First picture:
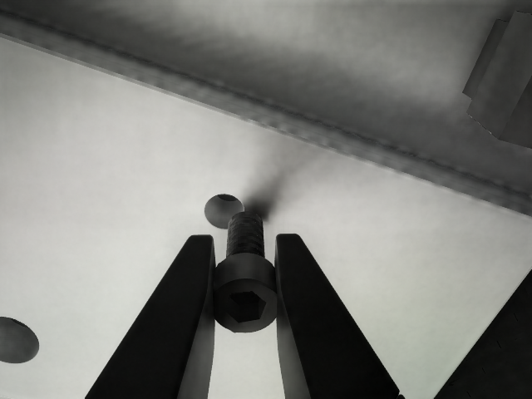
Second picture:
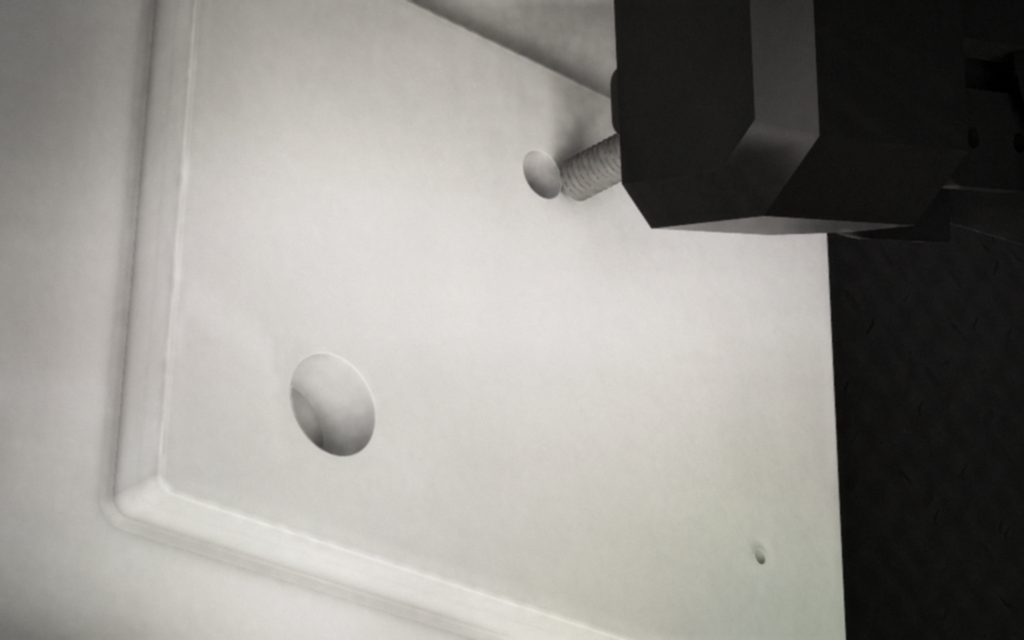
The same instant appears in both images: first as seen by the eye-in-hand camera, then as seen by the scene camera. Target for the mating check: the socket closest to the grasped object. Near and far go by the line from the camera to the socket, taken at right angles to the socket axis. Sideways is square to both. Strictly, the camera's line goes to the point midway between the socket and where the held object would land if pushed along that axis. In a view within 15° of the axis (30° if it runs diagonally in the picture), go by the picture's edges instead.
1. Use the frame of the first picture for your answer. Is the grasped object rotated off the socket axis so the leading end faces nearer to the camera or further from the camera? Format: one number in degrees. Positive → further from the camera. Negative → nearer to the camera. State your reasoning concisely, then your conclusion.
If it were straight, the grasped object would be seen about 31° from end-on
It's seen about 30° from end-on
Its rear end leans 31 - 30 = 1° nearer to the camera, so its leading end points further from the camera
Final answer: 1
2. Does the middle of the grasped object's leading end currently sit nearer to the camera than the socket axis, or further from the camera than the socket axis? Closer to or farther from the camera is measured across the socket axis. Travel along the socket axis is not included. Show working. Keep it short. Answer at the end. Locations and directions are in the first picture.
The first picture: leading end at [245, 225], socket at [224, 212]
The second picture: leading end at [574, 180], socket at [542, 174]
Let g be the gap along the axis, d the offset away from the first picture's camera, and s the offset to the right in the first picture
s ≈ 5.2 mm
In the first picture it looks 2.0 mm out along the axis: 0.49 g + 0.87 d - 0.04 s = 2.0
In the second picture it looks 4.4 mm out along the axis: 0.76 g - 0.33 d + 0.56 s = 4.4
Solving: g = 2.5 mm, d = 1.2 mm
Final answer: Further
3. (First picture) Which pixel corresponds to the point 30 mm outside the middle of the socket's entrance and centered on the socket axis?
[208, 295]
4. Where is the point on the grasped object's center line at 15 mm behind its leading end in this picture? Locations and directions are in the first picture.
[245, 263]
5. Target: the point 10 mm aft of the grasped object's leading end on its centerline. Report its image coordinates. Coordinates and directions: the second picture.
[615, 159]
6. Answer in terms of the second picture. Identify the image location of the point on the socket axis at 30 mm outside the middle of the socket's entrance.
[661, 109]
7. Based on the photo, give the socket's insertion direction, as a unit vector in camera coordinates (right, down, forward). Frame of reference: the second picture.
[-0.66, 0.33, 0.67]
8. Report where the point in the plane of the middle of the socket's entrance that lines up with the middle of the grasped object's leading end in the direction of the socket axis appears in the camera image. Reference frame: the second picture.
[565, 185]
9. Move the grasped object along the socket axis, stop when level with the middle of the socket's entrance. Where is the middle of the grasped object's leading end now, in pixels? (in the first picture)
[246, 219]
